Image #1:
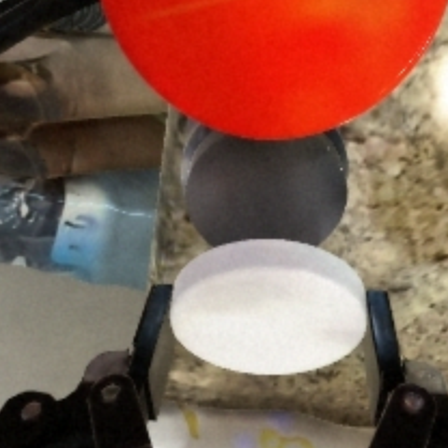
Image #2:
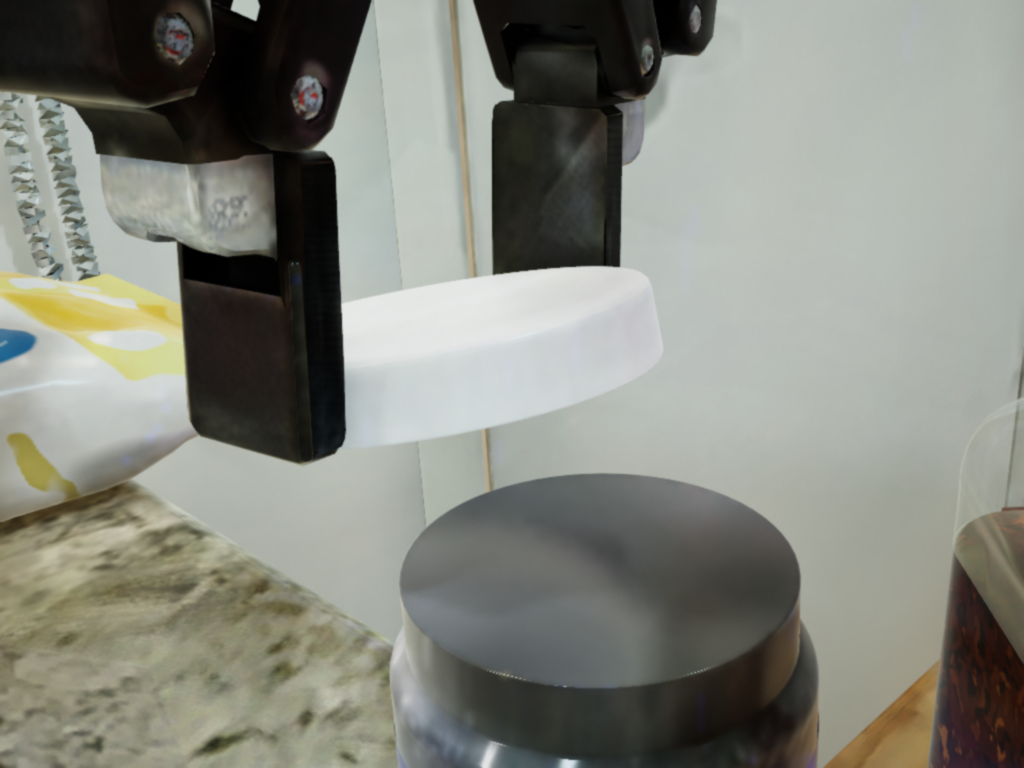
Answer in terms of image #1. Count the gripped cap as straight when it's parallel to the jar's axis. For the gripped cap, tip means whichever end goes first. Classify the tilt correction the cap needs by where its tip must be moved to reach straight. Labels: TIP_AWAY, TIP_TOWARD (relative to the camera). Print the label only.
TIP_AWAY
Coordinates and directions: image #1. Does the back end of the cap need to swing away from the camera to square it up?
No
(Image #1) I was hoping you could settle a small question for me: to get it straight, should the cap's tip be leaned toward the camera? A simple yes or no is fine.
No
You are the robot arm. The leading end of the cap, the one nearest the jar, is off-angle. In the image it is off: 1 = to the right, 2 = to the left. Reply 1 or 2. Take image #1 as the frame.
1
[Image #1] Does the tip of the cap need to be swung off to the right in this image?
No.
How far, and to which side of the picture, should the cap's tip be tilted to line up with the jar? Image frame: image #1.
6° to the left
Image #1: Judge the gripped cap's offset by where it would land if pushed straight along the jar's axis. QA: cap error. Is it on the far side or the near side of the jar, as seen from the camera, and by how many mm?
Far side, 26 mm
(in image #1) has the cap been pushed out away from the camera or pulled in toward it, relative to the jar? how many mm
pushed out away from the camera, 26 mm
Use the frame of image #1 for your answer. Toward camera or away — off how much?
26 mm away from the camera.
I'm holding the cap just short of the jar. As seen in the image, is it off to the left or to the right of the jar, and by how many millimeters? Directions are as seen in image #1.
To the left, 3 mm
